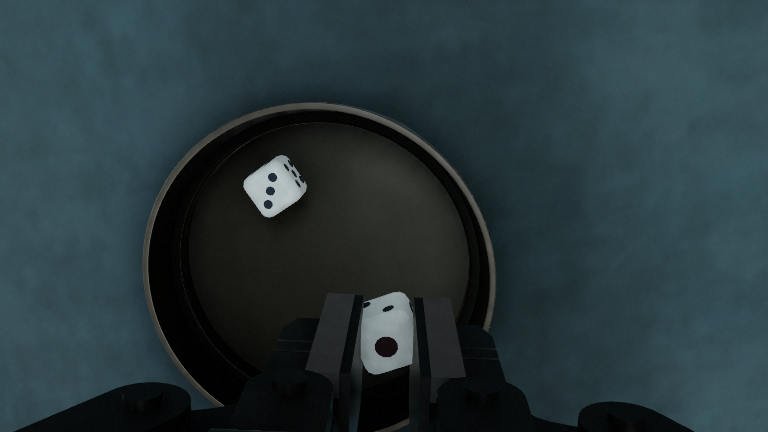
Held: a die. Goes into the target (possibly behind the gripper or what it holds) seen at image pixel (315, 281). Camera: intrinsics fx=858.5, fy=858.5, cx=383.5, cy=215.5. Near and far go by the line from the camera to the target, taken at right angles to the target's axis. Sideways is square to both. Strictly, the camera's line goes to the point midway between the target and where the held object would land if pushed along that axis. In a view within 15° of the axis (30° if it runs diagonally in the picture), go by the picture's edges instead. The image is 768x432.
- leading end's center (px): (387, 318)
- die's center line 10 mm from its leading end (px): (386, 344)
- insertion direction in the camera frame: [0.09, -0.25, 0.96]
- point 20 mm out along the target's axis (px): (299, 312)
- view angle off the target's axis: 21 degrees
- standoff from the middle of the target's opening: 34.3 mm
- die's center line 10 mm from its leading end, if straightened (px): (382, 339)
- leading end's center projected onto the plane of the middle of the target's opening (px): (401, 264)
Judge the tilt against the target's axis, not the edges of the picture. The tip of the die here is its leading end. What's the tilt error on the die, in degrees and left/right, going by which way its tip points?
6° left
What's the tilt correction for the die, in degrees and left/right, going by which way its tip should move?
6° right
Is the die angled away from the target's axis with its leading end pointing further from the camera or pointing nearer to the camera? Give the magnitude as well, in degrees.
nearer, 4 degrees
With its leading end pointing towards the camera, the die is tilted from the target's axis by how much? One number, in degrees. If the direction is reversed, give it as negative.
4
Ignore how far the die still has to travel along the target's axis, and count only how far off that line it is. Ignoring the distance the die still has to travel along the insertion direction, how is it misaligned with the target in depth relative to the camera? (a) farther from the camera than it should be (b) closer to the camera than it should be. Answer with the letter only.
b
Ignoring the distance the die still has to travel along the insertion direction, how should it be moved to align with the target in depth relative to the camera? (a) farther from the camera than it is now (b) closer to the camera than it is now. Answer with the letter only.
a
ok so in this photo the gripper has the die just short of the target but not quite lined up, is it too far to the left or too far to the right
too far to the right
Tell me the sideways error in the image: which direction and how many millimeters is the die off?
Right, 16.7 mm
